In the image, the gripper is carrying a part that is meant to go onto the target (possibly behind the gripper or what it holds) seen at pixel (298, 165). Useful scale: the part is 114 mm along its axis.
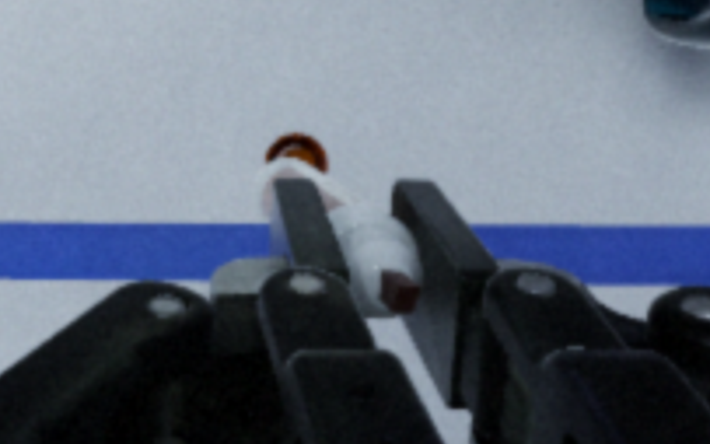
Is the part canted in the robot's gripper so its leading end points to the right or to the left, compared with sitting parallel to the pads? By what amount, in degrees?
1 degree left

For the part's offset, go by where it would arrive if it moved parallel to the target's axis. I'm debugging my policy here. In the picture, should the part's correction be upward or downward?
Upward

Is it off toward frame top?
No

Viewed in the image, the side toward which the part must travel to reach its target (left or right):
Right

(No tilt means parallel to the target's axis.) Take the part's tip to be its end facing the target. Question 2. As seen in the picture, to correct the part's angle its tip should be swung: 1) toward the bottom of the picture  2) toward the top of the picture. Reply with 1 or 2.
1

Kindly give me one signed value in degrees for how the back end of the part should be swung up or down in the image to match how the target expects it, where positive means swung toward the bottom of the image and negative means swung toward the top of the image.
-4°

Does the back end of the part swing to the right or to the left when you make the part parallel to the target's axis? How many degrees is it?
3 degrees left

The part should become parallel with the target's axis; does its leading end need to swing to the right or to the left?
right

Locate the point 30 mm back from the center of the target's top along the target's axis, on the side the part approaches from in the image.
[310, 170]

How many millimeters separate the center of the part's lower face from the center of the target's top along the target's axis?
Hard to tell from nearly end-on: probably 11 to 40 mm. A look from the side would settle it.
